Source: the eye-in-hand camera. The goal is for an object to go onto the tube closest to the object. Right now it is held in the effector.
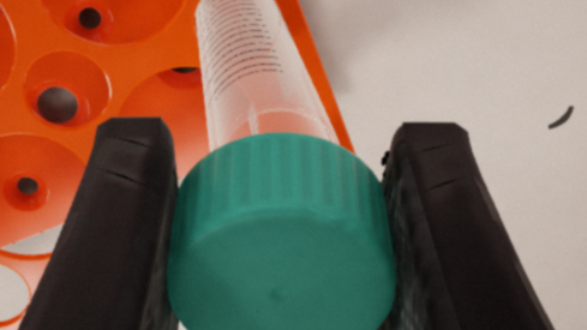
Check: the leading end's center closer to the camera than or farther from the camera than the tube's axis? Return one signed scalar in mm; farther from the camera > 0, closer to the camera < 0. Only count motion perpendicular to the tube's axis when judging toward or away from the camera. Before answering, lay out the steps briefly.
Leading end at (280, 217), tube at (277, 163)
Gap along the axis ≈ 21.8 mm
Pushed straight on, it lands at (259, 130)
Its miss has a component of 36.6 px closer to the camera
Scale that way ≈ 7.15 px/mm
Offset = 36.6 / 7.15 = 5.1 mm
Answer: -5.1
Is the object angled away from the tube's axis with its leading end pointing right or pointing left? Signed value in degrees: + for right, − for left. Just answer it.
8
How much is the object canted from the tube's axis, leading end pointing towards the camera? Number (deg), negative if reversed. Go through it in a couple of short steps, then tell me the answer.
Leading end at (280, 217)
10 mm back along its center line: (281, 290)
If it were straight, that would be at (293, 272)
The difference has a component of 16.1 px farther from the camera
At about 9.21 px/mm, that's 16.1 / 9.21 = 1.7 mm
Its back end leans asin(1.7 / 10) = 10° that way, so its leading end points closer to the camera
Answer: 10
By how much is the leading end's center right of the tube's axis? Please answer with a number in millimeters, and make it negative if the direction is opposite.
-1.2
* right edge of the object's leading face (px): (387, 200)
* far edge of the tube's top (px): (290, 218)
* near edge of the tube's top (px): (262, 104)
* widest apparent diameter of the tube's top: 131 px
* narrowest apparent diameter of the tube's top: 116 px
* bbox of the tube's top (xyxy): [211, 102, 341, 220]
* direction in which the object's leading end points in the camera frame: [0.01, -0.59, 0.81]
